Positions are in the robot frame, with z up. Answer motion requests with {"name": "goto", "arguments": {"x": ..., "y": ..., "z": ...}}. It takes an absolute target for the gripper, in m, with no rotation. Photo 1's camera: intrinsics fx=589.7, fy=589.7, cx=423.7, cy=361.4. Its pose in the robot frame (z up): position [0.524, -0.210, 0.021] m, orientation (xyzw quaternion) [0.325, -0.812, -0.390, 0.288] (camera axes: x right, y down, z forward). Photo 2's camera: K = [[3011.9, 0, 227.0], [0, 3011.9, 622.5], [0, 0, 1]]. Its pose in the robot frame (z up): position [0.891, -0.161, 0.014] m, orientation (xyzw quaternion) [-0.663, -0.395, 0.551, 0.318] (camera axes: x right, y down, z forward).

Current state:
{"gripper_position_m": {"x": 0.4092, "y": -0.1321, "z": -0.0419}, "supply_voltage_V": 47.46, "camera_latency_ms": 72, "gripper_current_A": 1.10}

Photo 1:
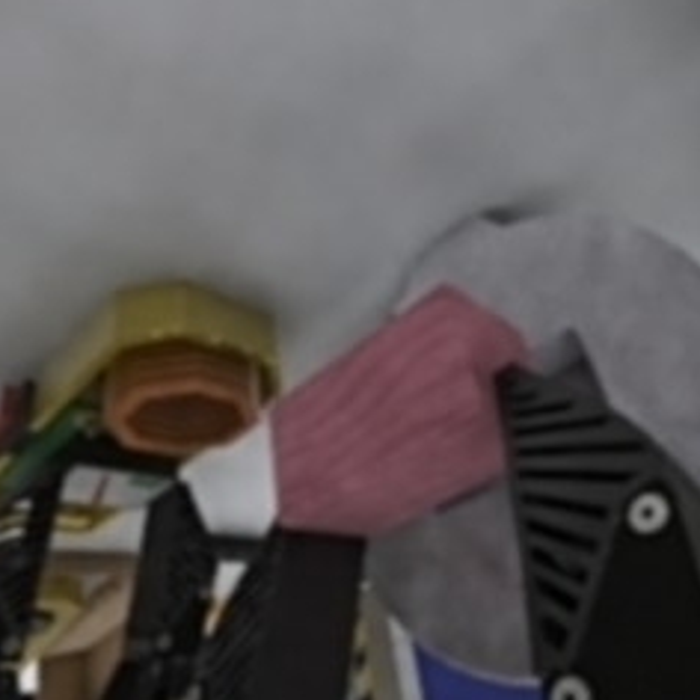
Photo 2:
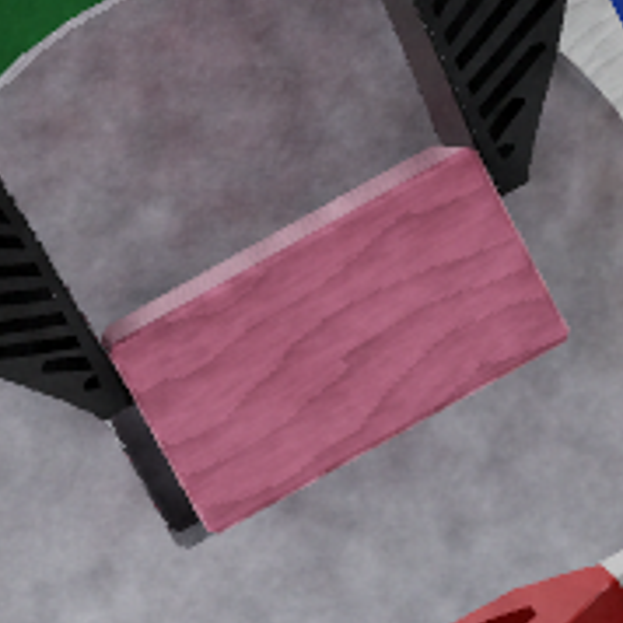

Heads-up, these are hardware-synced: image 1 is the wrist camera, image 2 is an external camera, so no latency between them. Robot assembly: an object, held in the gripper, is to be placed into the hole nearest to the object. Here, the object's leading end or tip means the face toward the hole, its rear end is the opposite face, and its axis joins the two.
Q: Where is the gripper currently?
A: {"x": 0.4092, "y": -0.1321, "z": -0.0419}
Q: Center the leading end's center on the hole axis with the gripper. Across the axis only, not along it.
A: {"name": "goto", "arguments": {"x": 0.4092, "y": -0.1374, "z": -0.0506}}
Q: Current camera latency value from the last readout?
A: 72 ms
